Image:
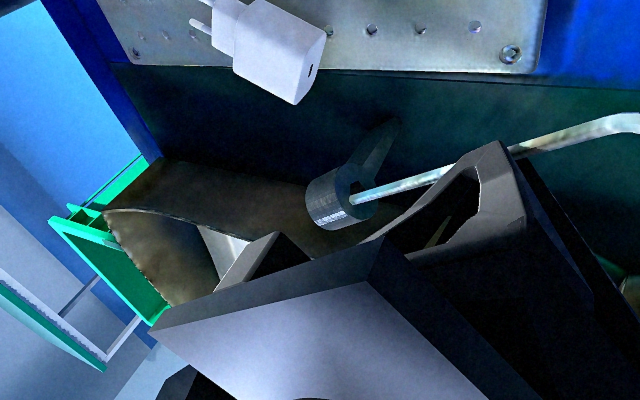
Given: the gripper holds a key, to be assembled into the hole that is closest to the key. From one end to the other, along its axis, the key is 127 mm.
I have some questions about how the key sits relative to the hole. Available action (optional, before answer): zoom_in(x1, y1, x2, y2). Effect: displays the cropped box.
zoom_in(320, 140, 420, 240)
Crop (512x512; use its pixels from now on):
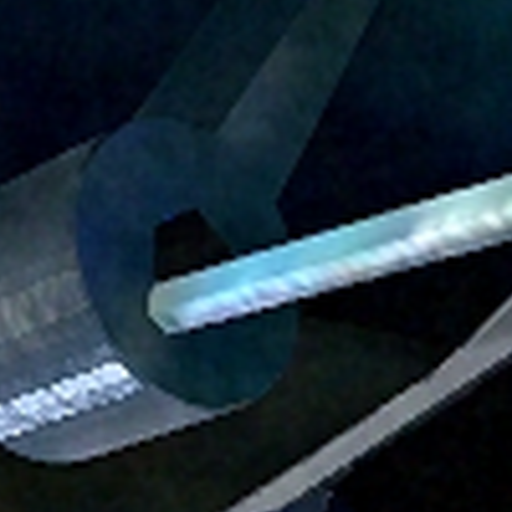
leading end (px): (170, 306)
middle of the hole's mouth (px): (192, 261)
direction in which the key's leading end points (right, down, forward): [-0.53, 0.17, 0.83]
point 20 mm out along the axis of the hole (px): (336, 201)
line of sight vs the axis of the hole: 46 deg
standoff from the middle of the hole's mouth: 1.3 mm
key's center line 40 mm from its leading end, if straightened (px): (489, 181)
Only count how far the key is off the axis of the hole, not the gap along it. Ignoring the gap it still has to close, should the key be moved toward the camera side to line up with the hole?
No
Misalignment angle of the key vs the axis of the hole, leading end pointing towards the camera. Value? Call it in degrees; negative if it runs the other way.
-7
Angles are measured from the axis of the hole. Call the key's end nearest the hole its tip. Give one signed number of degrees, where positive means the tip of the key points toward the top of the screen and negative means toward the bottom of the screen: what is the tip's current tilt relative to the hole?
3
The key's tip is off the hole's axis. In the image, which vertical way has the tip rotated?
Up
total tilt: 8 deg
